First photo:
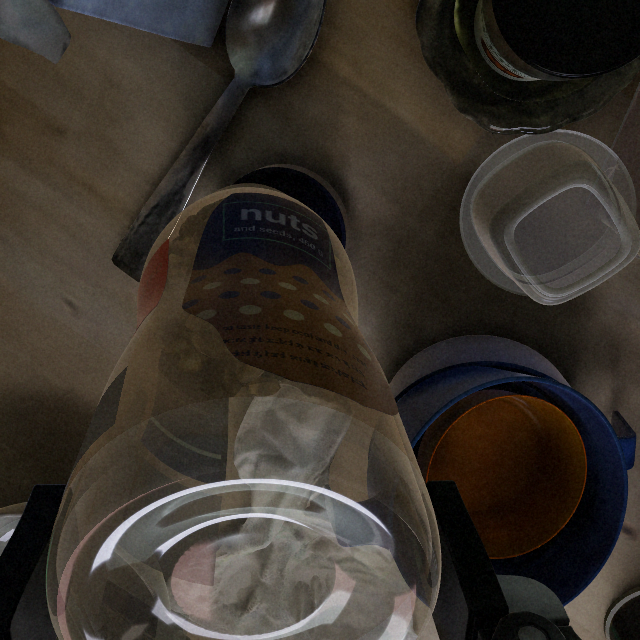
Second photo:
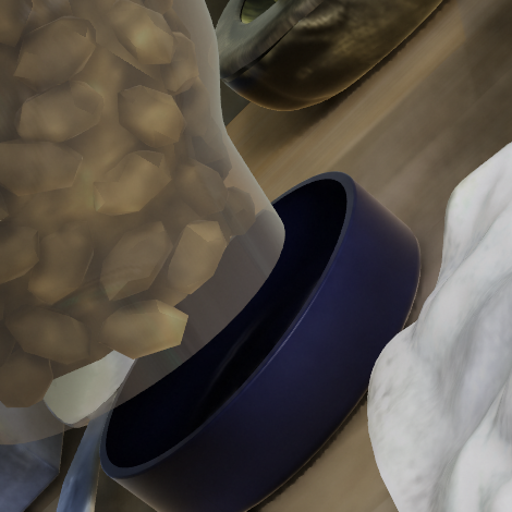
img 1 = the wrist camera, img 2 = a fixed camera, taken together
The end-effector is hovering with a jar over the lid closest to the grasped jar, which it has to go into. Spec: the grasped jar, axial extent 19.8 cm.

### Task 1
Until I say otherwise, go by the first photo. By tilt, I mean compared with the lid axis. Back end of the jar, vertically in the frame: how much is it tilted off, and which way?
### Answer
7°, down
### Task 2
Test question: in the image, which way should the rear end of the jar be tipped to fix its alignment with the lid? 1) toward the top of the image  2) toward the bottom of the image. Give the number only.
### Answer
1
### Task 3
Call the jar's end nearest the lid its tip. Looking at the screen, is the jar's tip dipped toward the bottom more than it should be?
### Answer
No
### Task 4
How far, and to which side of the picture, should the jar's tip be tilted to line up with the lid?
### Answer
14° to the right
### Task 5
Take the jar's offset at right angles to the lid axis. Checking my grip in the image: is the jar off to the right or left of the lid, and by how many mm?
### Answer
Left, 10.8 mm
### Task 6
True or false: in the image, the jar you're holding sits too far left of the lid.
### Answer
True
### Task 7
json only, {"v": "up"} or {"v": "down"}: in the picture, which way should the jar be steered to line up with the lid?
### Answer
{"v": "up"}
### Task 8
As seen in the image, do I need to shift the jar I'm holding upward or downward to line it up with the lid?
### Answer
upward
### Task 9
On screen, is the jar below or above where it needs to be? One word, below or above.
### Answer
below
